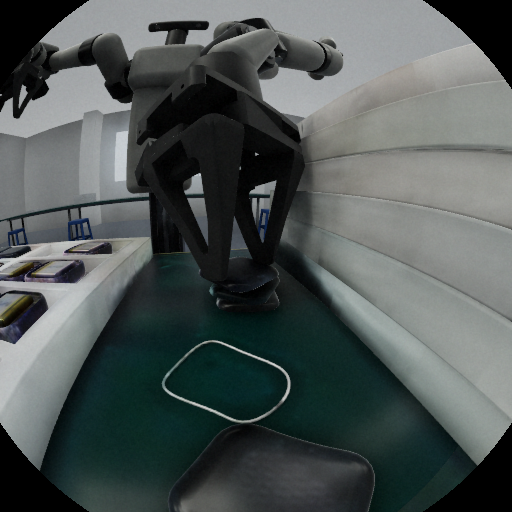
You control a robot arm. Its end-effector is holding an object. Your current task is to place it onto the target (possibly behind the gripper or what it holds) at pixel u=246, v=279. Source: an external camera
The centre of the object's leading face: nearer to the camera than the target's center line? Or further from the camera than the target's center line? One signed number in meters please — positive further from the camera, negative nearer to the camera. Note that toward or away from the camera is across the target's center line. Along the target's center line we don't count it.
-0.0044
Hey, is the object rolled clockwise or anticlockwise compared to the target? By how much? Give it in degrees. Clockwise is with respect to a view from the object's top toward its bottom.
15.2° clockwise
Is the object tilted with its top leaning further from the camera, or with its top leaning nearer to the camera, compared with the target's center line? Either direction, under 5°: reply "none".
none
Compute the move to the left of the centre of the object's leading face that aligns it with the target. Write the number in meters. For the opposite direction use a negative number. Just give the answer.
-0.0044
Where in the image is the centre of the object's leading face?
(240, 273)
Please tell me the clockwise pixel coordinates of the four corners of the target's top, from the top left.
(206, 287), (236, 265), (280, 272), (260, 299)
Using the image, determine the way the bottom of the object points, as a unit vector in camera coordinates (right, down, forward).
[-0.11, 0.95, 0.30]
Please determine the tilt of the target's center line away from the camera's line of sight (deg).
65.6
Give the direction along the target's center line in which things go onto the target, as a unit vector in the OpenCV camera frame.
[-0.04, 0.95, 0.31]
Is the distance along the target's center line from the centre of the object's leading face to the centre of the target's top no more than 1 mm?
No
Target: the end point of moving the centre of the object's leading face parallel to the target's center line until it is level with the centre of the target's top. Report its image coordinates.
(239, 282)
